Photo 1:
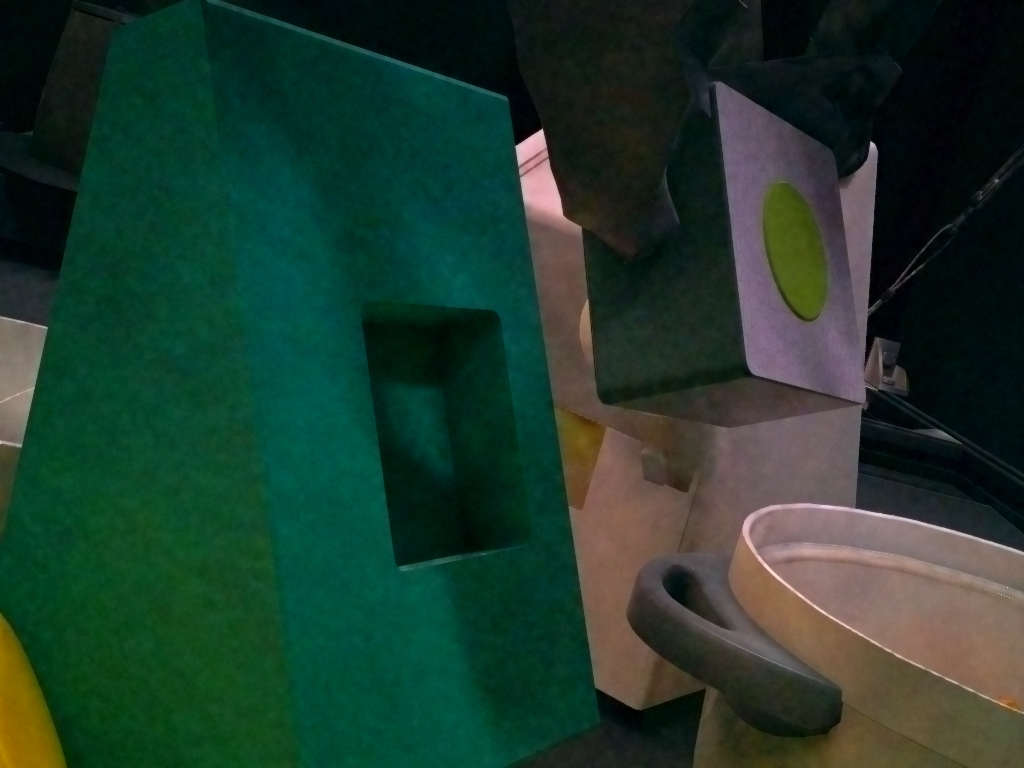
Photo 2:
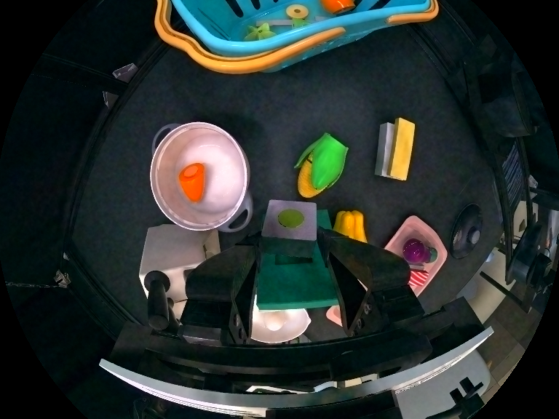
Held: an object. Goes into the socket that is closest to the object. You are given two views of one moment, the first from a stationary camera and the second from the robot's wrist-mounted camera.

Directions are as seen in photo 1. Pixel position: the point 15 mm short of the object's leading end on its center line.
(752, 261)
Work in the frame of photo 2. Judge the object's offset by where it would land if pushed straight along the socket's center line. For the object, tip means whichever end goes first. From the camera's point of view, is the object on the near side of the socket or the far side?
The near side.
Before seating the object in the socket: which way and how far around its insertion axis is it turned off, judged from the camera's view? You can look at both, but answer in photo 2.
clockwise 8°
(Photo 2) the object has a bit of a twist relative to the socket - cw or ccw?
cw
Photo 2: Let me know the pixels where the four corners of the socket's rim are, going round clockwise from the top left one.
(274, 233), (310, 231), (314, 262), (273, 265)
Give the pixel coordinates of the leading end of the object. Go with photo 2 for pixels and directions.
(290, 236)
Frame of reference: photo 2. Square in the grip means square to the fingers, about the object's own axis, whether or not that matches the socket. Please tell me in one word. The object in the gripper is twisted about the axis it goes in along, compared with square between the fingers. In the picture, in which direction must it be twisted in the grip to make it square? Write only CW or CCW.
CCW
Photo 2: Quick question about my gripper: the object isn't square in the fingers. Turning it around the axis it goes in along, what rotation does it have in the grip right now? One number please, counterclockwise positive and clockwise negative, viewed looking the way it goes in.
-9°
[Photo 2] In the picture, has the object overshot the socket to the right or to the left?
It has overshot to the left.
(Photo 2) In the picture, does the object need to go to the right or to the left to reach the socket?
It needs to go to the right.
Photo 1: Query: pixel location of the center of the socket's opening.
(452, 430)
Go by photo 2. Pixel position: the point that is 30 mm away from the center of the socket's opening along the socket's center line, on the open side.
(291, 226)
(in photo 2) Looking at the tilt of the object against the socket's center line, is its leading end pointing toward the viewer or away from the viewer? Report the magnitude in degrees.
Away, 1 degree
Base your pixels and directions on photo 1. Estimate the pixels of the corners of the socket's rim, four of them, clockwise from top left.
(358, 299), (499, 310), (533, 544), (396, 572)
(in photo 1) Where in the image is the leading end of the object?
(654, 286)
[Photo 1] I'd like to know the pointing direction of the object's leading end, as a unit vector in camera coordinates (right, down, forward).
[-0.81, 0.18, 0.56]
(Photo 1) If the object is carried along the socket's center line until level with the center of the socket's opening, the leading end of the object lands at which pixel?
(444, 332)
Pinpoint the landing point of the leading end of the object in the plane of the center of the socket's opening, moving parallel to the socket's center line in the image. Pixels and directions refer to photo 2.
(291, 260)
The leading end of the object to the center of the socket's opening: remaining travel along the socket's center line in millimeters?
35.0 mm
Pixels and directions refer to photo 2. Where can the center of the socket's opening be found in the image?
(292, 247)
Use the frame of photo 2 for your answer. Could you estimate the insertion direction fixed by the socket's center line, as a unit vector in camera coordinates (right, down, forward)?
[0.09, 0.73, 0.68]
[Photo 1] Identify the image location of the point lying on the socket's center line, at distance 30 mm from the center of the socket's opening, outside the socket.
(632, 398)
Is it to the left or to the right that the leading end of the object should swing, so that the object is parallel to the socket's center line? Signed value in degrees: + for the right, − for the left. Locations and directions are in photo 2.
4
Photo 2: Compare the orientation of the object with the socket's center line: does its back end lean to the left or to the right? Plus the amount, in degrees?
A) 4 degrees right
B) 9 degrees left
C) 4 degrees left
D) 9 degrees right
A
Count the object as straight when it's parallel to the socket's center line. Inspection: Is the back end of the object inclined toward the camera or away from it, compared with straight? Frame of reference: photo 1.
The back end is inclined 4° toward the camera.
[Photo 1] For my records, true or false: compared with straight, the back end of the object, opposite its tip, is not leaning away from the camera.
True
